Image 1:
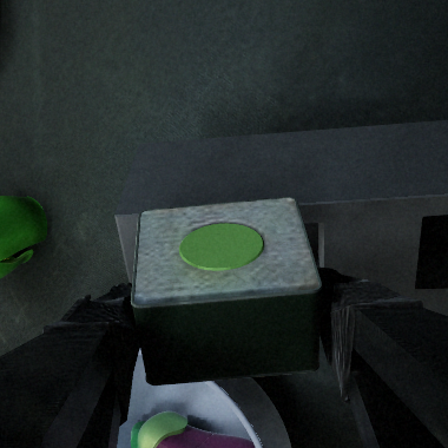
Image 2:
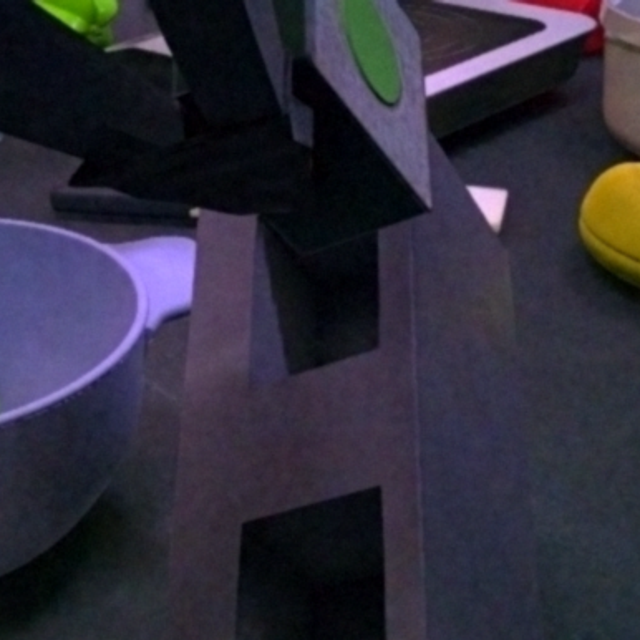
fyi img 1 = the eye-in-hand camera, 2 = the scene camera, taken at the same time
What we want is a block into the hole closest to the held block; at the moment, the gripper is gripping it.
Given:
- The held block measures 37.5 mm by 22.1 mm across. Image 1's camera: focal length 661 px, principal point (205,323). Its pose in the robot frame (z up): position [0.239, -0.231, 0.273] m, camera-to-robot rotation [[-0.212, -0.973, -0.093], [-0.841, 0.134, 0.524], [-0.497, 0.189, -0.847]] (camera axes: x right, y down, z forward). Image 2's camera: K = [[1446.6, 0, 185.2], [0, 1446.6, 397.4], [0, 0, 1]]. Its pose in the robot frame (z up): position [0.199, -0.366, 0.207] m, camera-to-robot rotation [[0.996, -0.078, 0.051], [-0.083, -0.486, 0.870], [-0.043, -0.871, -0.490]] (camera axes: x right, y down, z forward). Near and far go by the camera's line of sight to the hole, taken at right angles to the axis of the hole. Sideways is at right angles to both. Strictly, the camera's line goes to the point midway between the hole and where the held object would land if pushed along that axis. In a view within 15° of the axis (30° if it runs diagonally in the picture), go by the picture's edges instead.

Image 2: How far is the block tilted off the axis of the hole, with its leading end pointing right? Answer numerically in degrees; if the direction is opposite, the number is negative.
3
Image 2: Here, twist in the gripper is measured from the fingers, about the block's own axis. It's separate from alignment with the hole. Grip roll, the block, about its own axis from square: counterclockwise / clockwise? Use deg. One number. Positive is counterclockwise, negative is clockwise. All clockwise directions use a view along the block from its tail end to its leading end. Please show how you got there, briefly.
Across its leading end, its midline runs from (305,168) to (428,121)
Square in the fingers, that would run from (305,166) to (428,124)
So it's rolled about 3° counterclockwise
Final answer: 3
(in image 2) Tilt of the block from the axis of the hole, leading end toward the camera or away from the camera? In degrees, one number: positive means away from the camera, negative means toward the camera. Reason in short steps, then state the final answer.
Leading end at (365,145)
20 mm back along its center line: (303,68)
If it were straight, that would be at (304,58)
The difference has a component of 6.5 px toward the camera
At about 3.82 px/mm, that's 6.5 / 3.82 = 1.7 mm
Its tail end leans asin(1.7 / 20) = 5° that way, so its leading end points away from the camera
Final answer: 5
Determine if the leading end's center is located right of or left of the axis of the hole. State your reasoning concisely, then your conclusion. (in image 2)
Leading end at (365,145), hole at (313,277)
Gap along the axis ≈ 16.8 mm
Pushed straight in, it lands at (410,211)
Its miss has a component of 117.1 px right
Scale that way ≈ 6.08 px/mm
Offset = 117.1 / 6.08 = 19.3 mm
Final answer: Right
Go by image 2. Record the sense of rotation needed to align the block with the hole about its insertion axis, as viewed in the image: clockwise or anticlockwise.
anticlockwise
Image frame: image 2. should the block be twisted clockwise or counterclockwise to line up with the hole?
counterclockwise
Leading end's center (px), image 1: (220,241)
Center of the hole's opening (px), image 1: (253,263)
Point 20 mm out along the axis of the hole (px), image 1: (252,306)
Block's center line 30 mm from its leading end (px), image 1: (227,316)
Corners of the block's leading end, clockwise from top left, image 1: (138,209), (295,195), (295,270), (150,283)
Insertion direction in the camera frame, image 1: [0.07, -0.62, 0.78]
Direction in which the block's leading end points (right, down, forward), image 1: [-0.04, -0.63, 0.78]
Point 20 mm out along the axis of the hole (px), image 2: (254,202)
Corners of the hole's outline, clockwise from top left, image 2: (255,215), (376,169), (380,347), (247,390)
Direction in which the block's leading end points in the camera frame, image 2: [0.55, 0.45, 0.71]
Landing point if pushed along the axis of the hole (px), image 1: (223,208)
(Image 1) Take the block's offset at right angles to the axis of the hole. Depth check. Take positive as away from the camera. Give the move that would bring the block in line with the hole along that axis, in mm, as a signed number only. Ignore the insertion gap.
+17.1
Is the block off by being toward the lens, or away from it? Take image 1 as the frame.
Toward the lens, 17.1 mm.
